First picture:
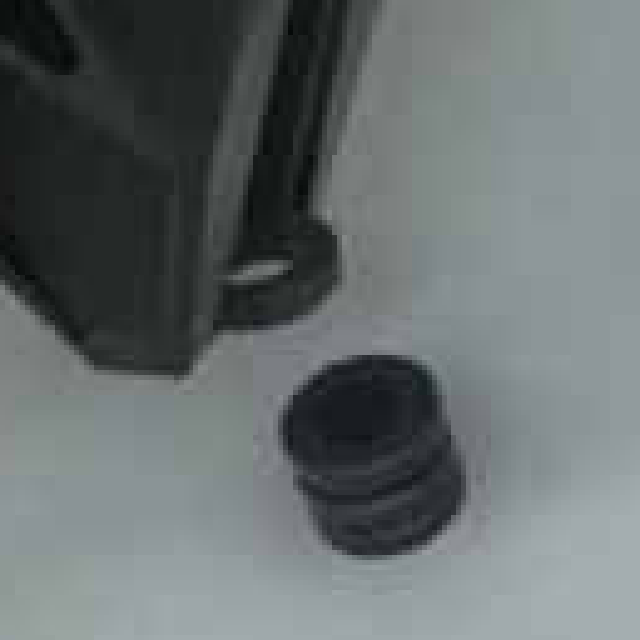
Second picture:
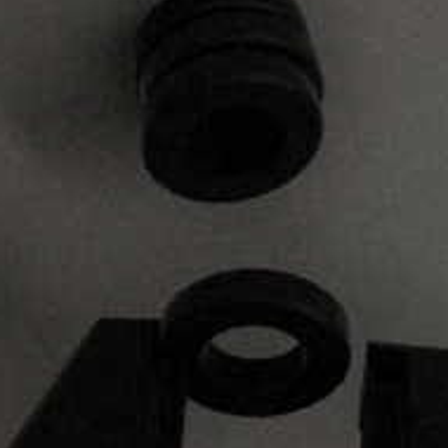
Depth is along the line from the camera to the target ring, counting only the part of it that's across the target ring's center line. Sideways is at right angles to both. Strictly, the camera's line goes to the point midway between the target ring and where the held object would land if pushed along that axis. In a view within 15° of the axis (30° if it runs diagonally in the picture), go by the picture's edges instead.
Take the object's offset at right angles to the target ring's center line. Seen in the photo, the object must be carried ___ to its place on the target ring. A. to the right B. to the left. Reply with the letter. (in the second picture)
A
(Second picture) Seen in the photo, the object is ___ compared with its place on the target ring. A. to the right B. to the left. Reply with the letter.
B
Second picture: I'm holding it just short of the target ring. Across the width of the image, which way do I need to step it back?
To the right.
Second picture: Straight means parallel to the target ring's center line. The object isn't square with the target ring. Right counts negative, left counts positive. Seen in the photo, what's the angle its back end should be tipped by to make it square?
-11°
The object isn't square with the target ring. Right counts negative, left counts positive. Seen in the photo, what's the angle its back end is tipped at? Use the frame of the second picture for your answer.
11°
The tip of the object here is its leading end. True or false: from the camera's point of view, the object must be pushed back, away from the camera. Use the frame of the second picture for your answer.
False
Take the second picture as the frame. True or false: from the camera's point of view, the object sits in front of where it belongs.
False
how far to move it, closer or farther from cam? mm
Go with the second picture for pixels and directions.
closer, 3.1 mm
